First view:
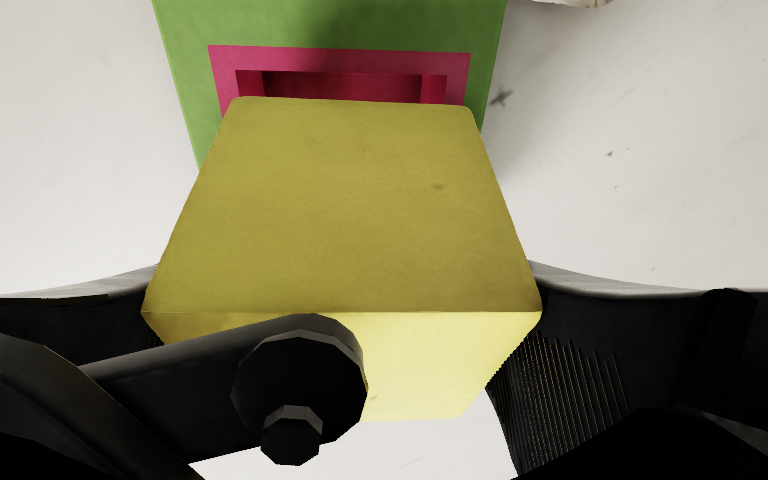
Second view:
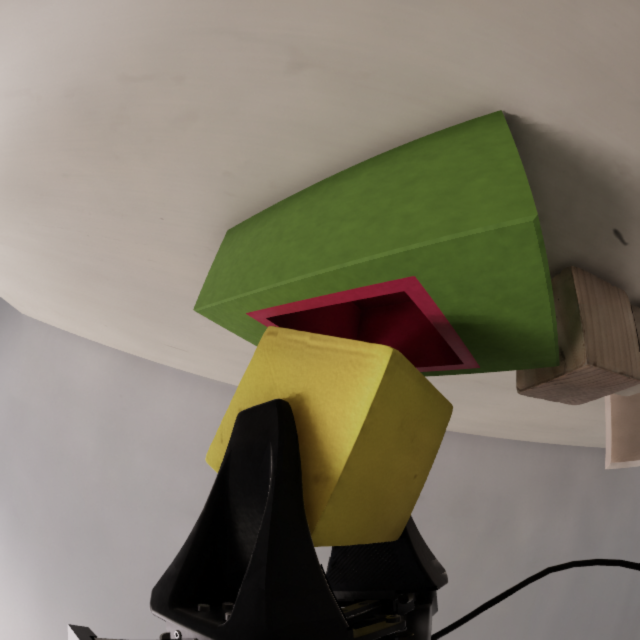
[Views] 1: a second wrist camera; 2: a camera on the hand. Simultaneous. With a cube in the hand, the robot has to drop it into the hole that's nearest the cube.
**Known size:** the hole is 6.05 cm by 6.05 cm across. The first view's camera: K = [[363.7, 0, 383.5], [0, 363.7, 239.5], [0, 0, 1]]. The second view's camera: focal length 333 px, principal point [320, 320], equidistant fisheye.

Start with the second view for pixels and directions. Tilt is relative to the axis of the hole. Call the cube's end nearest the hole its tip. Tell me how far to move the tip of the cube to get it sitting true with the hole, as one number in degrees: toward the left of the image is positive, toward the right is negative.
12°

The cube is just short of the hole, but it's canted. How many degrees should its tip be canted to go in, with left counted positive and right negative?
+12°

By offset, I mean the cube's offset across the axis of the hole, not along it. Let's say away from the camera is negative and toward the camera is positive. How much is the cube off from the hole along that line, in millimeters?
-2.7 mm

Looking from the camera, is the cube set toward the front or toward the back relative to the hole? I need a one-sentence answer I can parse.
It is set toward the back.

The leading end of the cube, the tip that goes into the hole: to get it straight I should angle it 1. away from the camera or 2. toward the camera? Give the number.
1

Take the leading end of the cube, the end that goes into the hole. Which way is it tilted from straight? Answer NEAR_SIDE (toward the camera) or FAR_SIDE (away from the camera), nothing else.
NEAR_SIDE
